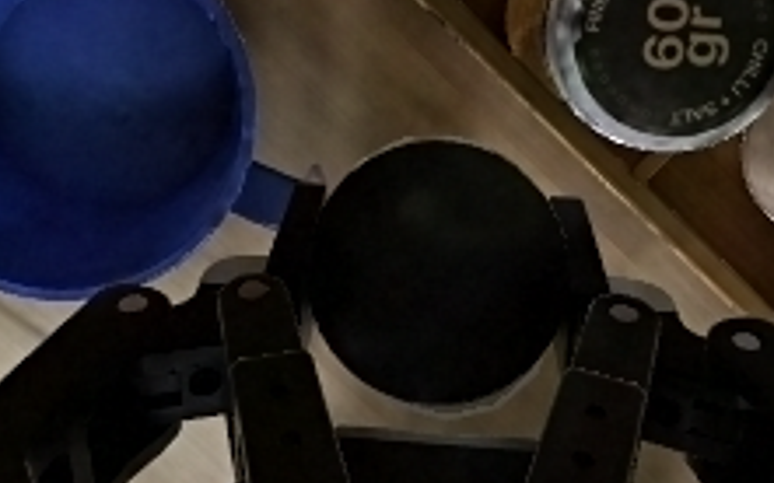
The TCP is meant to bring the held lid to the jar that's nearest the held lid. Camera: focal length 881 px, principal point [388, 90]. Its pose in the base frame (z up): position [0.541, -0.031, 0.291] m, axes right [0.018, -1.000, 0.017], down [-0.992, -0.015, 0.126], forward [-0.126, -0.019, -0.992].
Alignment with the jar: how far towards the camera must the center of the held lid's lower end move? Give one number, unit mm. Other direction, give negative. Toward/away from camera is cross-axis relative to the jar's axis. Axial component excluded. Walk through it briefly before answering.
Leading end at [436, 258], jar at [450, 322]
Gap along the axis ≈ 6.8 mm
Pushed straight on, it lands at [433, 248]
Its miss has a component of 75.4 px closer to the camera
Scale that way ≈ 4.44 px/mm
Offset = 75.4 / 4.44 = 17.0 mm
=> -17.0
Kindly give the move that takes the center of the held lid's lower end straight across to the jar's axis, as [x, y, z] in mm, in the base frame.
[-16.5, -4.1, 0.0]
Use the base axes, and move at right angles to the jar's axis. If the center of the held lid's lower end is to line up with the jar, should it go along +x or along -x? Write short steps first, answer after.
Move right ≈ 0.1 mm, along [0.24, -0.97, 0.00]
Move farther from the camera ≈ 17.0 mm, along [-0.97, -0.24, 0.00]
x: 0.1 × 0.24 + 17.0 × -0.97 = -16.5 mm
=> -x
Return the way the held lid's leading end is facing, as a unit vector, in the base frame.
[-0.12, -0.06, -0.99]
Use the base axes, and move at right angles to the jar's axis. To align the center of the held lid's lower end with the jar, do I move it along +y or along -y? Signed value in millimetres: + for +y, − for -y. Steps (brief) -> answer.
Move right ≈ 0.1 mm, along [0.24, -0.97, 0.00]
Move farther from the camera ≈ 17.0 mm, along [-0.97, -0.24, 0.00]
y: 0.1 × -0.97 + 17.0 × -0.24 = -4.2 mm
=> -4.2
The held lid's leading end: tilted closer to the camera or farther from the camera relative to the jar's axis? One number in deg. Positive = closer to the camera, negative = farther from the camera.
-8
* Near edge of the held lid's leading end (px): [409, 137]
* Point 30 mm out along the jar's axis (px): [464, 385]
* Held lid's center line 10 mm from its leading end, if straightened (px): [439, 274]
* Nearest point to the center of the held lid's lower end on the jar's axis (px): [453, 334]
